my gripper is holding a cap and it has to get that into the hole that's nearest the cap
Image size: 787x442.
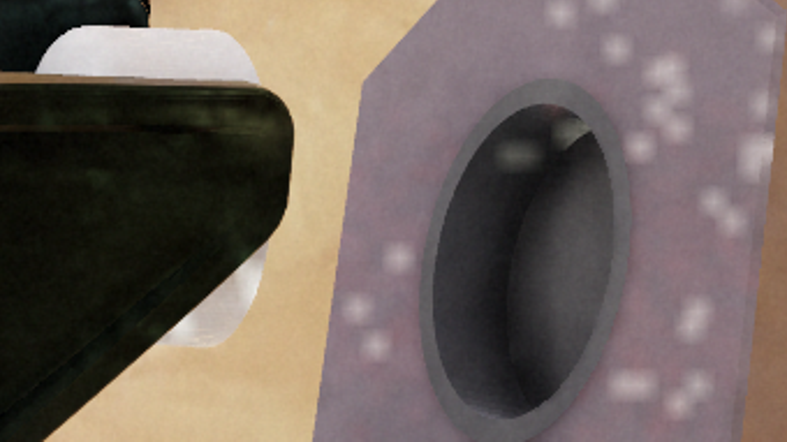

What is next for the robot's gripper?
Swing the cap's rear end 9.7° up in the image and 2.1° toward the camera, pivoting on its leading end. Move the cap 5.2 mm toward the camera. Then push it straight in.
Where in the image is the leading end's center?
[208, 187]
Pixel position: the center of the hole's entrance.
[519, 259]
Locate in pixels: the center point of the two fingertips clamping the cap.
[170, 207]
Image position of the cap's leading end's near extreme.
[274, 203]
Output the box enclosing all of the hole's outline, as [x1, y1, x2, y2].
[432, 104, 614, 419]
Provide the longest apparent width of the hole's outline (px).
319
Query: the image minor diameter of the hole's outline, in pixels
173
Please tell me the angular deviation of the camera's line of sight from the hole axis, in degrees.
57.6
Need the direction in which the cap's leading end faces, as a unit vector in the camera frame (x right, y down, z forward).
[0.94, 0.06, 0.35]
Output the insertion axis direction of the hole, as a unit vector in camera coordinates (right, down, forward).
[0.90, 0.23, 0.37]
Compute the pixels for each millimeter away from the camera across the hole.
5.5
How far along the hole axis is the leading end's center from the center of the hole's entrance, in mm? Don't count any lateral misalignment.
32.4 mm
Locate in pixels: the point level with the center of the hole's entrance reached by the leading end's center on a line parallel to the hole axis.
[492, 250]
